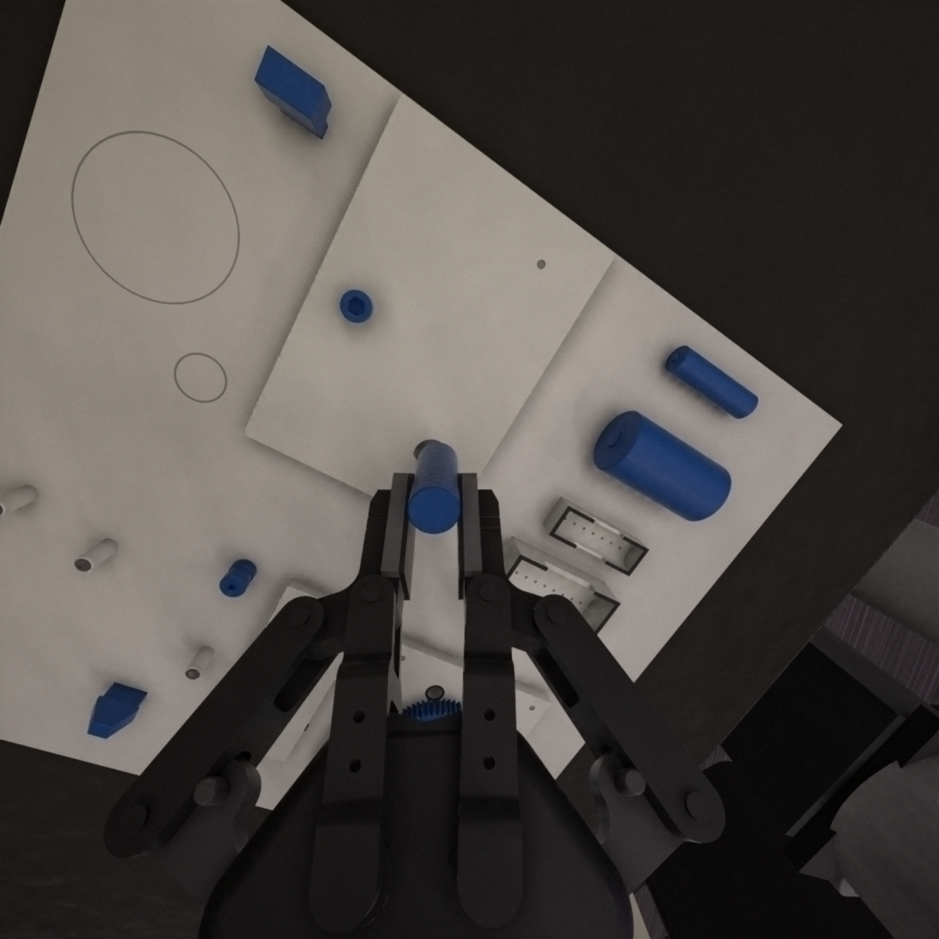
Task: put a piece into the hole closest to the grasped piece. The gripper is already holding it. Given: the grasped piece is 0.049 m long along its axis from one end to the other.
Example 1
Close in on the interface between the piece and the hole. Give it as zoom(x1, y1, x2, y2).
zoom(340, 380, 520, 560)
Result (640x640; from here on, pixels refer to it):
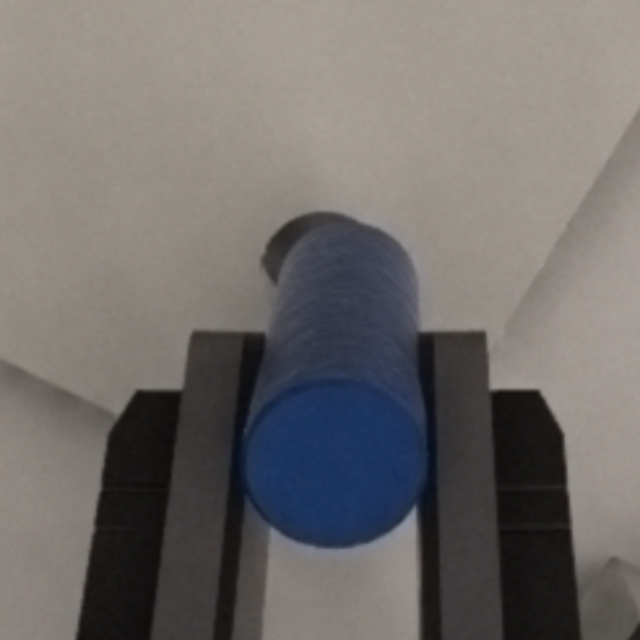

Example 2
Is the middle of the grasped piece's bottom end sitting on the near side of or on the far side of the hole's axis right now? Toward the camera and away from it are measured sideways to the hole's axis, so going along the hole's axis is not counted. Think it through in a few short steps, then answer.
Leading end at (348,287), hole at (323,274)
Gap along the axis ≈ 30.2 mm
Pushed straight in, it lands at (337,218)
Its miss has a component of 53.1 px to the near side
Scale that way ≈ 7.28 px/mm
Offset = 53.1 / 7.28 = 7.3 mm
Answer: Near side

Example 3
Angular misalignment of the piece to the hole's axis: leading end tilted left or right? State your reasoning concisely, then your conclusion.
Leading end at (348,287)
30 mm back along its center line: (340,386)
If it were straight, that would be at (364,381)
The difference has a component of 24.3 px left
At about 10.45 px/mm, that's 24.3 / 10.45 = 2.3 mm
Its rear end leans asin(2.3 / 30) = 4° that way, so its leading end points right
Answer: Right

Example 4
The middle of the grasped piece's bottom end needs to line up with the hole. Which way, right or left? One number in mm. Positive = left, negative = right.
2.8

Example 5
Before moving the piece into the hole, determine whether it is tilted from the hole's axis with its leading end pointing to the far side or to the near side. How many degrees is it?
0°
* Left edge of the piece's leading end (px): (279,295)
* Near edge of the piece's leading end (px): (339,220)
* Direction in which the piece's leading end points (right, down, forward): [-0.04, -0.33, 0.94]
